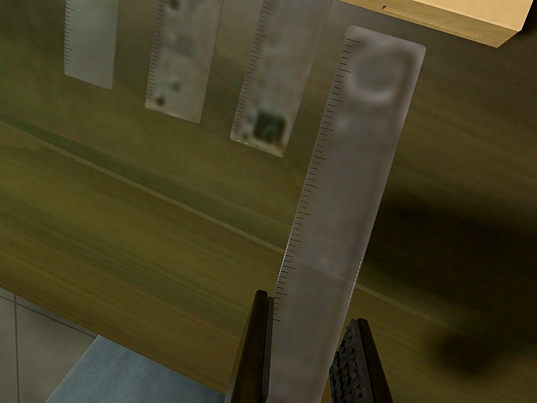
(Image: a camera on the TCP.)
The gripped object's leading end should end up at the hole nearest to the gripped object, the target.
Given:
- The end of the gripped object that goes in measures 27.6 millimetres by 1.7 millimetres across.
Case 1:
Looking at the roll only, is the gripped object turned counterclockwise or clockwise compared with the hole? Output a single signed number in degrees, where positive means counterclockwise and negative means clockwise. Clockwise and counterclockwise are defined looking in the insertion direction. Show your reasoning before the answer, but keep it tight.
Across its leading end, its midline runs from (349, 23) to (425, 45)
Matched to the hole, that would run from (349, 25) to (427, 44)
So it's rolled about 11° clockwise
Answer: -11
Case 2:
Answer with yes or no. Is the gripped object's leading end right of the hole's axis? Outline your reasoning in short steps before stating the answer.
Leading end at (388, 34), hole at (430, 21)
Gap along the axis ≈ 4.8 mm
Pushed straight in, it lands at (393, 20)
Its miss has a component of 35.7 px left
Scale that way ≈ 3.18 px/mm
Offset = 35.7 / 3.18 = 11.2 mm
Answer: No
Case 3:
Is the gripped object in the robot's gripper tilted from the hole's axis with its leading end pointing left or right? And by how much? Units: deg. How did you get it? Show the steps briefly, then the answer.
Leading end at (388, 34)
50 mm back along its center line: (345, 179)
If it were straight, that would be at (337, 176)
The difference has a component of 9.3 px right
At about 2.91 px/mm, that's 9.3 / 2.91 = 3.2 mm
Its tail end leans asin(3.2 / 50) = 4° that way, so its leading end points left
Answer: Left, 4°
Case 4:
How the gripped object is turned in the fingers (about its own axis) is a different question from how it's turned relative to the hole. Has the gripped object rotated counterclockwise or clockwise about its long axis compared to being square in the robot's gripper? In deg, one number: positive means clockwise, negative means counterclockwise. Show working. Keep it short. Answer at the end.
Across its leading end, its midline runs from (349, 23) to (425, 45)
Square in the fingers, that would run from (349, 23) to (425, 45)
So it's rolled about 0°
Answer: 0
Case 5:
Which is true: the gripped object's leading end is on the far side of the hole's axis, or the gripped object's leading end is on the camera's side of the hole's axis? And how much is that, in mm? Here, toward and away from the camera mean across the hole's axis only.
Far side, 11.3 mm
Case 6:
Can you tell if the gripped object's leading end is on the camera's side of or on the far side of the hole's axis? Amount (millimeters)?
Far side, 11.3 mm
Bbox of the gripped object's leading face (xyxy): [349, 23, 426, 45]
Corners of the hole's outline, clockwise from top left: (382, 5), (482, 34), (478, 38), (382, 9)
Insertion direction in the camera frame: [0.32, -0.94, -0.15]
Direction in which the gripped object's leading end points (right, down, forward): [0.26, -0.95, -0.15]
